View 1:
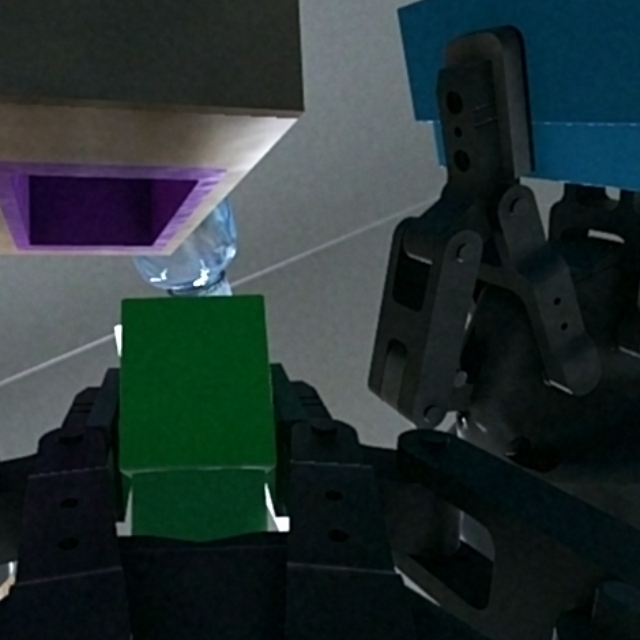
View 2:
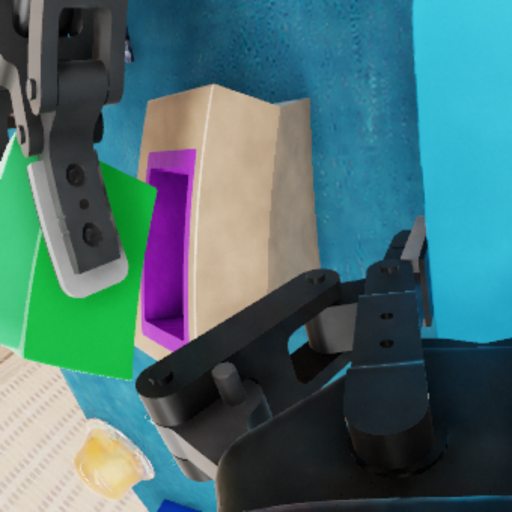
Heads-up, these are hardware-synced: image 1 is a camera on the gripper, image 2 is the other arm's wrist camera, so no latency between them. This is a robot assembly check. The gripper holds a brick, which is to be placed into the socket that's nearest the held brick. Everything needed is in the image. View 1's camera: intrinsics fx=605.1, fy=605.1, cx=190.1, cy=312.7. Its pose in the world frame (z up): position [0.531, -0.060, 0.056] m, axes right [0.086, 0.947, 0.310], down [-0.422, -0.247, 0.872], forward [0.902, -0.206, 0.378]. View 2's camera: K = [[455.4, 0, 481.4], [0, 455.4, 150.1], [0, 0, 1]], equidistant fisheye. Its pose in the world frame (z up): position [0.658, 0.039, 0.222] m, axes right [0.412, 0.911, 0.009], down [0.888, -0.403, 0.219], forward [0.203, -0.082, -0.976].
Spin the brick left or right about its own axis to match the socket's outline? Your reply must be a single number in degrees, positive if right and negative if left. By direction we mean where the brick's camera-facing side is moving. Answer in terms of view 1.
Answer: 12
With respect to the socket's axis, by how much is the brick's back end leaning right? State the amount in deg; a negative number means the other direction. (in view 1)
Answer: -1
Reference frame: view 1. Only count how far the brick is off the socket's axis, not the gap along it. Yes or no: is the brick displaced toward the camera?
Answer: No
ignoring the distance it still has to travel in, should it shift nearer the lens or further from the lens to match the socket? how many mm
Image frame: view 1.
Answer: nearer the lens, 12.0 mm
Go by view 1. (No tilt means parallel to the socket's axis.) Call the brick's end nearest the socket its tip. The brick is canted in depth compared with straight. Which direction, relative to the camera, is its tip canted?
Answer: Away from the camera
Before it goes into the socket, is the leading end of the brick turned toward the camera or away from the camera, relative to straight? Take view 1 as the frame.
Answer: away
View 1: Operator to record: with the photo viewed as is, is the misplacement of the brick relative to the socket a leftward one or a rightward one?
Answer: Rightward
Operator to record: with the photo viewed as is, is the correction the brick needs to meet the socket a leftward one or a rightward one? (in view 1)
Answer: Leftward
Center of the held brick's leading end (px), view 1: [193, 337]
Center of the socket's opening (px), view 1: [98, 219]
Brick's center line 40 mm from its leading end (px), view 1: [198, 498]
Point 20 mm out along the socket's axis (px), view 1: [99, 301]
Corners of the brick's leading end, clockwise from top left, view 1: [120, 297], [264, 293], [243, 365], [144, 368]
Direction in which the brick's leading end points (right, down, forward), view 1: [-0.03, -0.94, 0.33]
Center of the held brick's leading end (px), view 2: [123, 282]
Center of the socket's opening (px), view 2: [162, 250]
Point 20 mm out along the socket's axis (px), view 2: [120, 248]
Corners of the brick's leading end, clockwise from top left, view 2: [123, 202], [158, 187], [132, 381], [99, 369]
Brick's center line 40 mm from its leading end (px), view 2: [15, 244]
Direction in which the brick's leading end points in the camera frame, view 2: [0.40, 0.41, 0.82]
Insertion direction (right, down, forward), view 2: [0.37, 0.17, 0.91]
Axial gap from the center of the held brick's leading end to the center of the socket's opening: 29.0 mm
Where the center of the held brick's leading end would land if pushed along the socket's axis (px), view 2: [191, 281]
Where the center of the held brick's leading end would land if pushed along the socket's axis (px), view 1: [189, 228]
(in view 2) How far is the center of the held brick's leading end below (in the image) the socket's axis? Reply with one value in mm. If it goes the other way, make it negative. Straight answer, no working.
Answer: 12.0
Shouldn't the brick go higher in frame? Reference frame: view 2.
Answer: Yes
